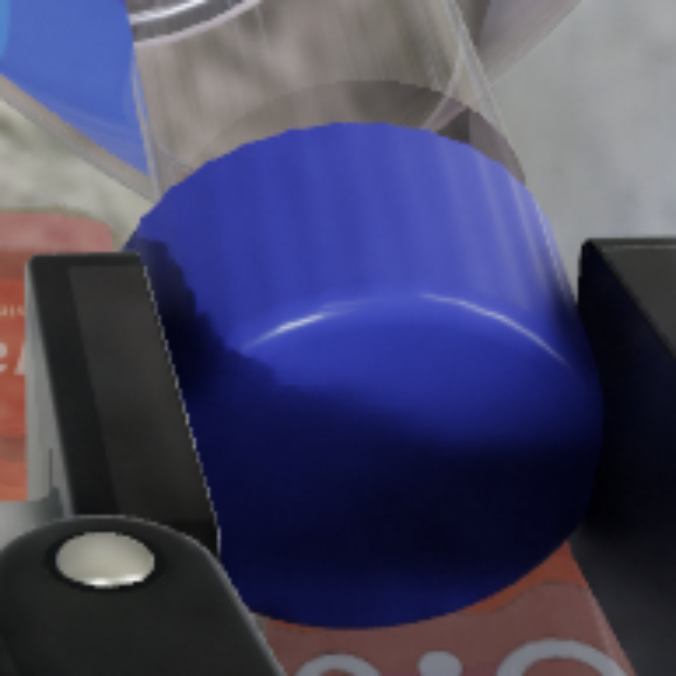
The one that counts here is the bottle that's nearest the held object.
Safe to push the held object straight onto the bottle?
Not yet. Swing the held object's tail end 2° towards the camera, pivoting on its leading end. Move the held object 2.2 mm right. Then slide it straight on.
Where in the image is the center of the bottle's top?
(345,229)
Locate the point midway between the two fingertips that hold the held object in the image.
(359,389)
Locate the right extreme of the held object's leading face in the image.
(559,247)
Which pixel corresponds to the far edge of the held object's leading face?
(377,456)
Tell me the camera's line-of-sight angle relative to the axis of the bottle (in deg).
40
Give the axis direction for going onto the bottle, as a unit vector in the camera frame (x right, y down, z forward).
[-0.01, -0.52, 0.86]
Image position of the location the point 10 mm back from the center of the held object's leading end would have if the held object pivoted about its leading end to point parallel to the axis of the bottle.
(359,399)
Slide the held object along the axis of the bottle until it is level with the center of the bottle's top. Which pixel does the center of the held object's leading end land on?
(316,240)
